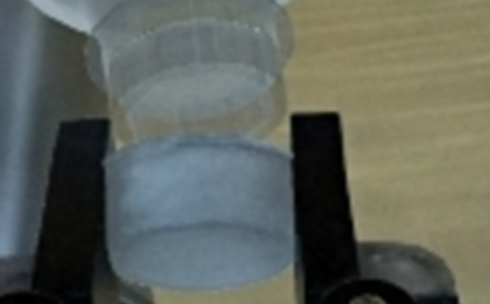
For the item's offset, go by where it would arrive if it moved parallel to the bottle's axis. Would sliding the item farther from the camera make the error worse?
No
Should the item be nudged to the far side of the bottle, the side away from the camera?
Yes
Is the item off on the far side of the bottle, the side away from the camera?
No
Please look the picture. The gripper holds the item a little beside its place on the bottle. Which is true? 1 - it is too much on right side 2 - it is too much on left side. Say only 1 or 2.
2
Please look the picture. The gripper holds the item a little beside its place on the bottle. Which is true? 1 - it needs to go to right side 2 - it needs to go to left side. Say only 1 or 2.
1
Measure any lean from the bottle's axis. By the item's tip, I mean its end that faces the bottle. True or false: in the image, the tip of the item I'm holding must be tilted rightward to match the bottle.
False
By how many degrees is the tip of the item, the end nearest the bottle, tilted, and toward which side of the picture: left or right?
6° to the right
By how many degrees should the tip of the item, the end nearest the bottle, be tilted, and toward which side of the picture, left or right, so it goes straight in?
6° to the left
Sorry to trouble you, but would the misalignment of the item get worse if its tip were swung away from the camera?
No
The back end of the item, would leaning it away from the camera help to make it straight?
No
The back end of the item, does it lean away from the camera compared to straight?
Yes
